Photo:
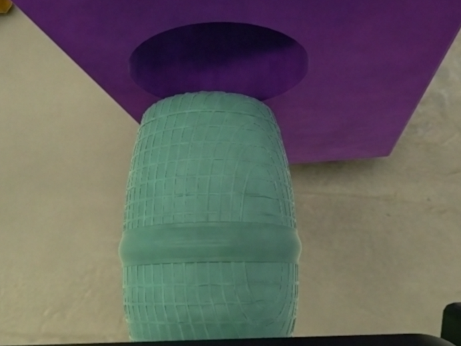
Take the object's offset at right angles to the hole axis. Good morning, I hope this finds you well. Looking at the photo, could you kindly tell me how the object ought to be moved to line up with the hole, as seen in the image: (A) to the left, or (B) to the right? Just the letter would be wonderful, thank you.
B
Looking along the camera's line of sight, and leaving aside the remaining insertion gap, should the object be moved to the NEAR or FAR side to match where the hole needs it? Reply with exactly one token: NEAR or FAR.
NEAR
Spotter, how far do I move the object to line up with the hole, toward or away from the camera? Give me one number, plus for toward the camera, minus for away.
+6.2 mm
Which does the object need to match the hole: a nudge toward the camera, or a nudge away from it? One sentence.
It needs a nudge toward the camera.
